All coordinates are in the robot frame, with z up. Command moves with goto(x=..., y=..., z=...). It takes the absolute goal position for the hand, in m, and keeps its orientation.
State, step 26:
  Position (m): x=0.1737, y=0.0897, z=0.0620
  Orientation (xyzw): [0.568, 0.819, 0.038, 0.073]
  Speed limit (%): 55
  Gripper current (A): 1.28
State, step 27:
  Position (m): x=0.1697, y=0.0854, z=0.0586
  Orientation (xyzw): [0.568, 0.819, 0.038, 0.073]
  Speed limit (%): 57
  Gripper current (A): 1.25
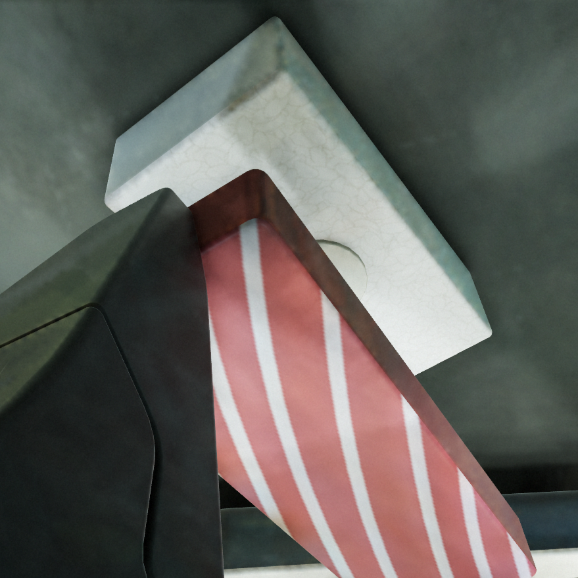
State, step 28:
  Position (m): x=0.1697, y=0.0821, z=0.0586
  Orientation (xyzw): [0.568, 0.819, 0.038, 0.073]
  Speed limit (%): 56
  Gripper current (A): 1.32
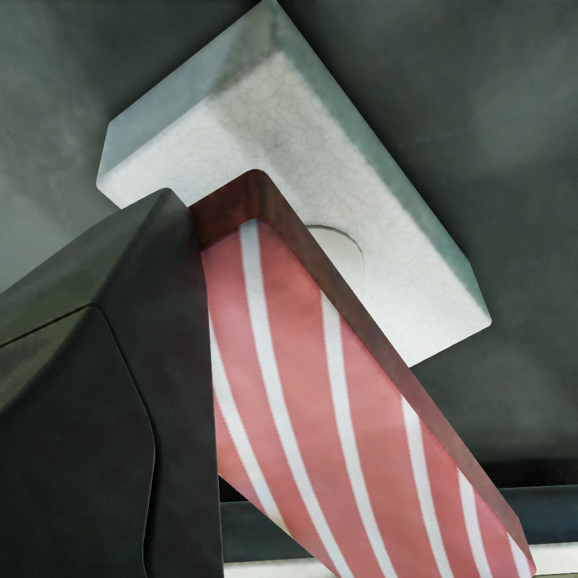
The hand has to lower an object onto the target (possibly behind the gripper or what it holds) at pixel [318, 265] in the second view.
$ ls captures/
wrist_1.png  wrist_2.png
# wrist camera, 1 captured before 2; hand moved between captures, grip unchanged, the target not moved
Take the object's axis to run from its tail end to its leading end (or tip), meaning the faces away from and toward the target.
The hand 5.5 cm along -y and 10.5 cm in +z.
goto(x=0.1697, y=0.0271, z=0.1636)
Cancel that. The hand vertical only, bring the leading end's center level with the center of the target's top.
goto(x=0.1697, y=0.0821, z=0.0207)
